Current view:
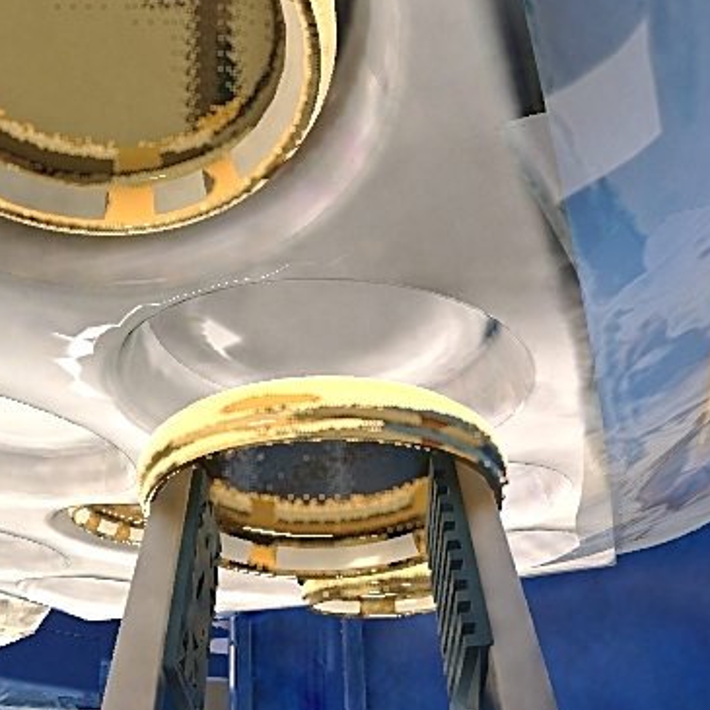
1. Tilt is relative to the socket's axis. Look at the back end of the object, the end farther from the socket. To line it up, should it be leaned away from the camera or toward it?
Away

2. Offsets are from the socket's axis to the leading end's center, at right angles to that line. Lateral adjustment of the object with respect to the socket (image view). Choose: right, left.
Right

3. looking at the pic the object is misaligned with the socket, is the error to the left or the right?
to the left

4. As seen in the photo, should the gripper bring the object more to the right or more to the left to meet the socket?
It should bring it more to the right.

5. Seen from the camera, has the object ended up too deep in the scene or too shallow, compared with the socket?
Too shallow

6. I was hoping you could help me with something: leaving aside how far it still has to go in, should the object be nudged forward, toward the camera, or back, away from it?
back
